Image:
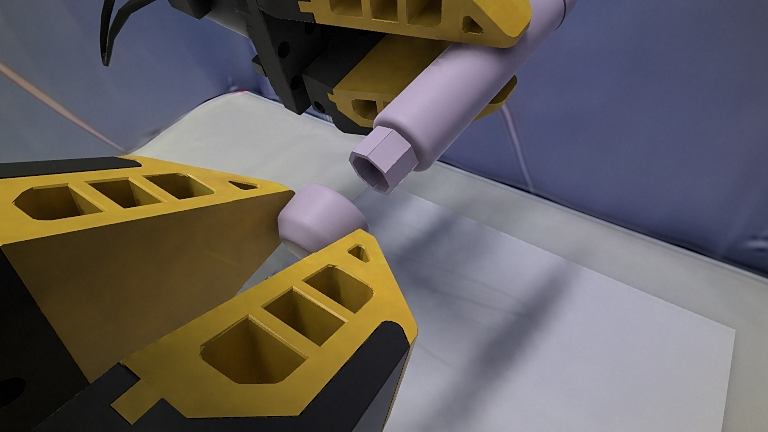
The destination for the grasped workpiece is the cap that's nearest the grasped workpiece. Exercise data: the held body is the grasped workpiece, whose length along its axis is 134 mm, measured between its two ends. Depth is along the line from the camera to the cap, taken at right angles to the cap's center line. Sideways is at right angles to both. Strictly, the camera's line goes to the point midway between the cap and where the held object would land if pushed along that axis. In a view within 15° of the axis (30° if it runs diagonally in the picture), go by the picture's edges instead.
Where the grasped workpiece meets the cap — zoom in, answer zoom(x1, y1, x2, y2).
zoom(270, 0, 530, 260)
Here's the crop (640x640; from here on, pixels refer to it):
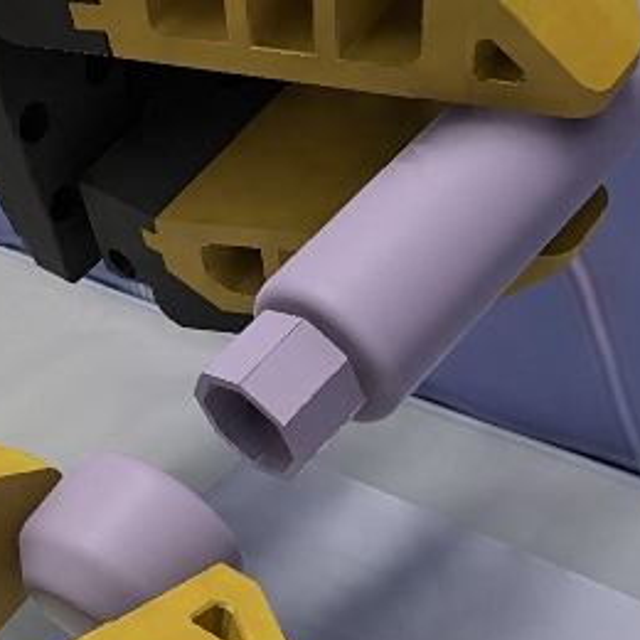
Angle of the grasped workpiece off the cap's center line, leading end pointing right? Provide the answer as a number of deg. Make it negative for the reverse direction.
-6
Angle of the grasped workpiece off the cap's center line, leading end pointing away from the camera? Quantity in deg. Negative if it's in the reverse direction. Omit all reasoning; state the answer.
4
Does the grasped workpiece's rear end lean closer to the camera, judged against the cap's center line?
yes
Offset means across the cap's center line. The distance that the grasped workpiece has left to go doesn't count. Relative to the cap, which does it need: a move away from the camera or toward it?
toward
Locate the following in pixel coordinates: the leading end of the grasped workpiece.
(247, 429)
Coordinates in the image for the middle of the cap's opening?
(167, 512)
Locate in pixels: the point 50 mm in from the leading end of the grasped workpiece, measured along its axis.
(494, 174)
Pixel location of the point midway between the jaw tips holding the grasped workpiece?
(605, 158)
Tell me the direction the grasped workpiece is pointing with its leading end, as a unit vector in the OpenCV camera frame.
[-0.64, 0.70, -0.32]
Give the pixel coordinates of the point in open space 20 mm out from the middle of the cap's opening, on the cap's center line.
(268, 382)
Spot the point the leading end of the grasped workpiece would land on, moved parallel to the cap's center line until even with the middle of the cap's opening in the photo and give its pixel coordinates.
(173, 524)
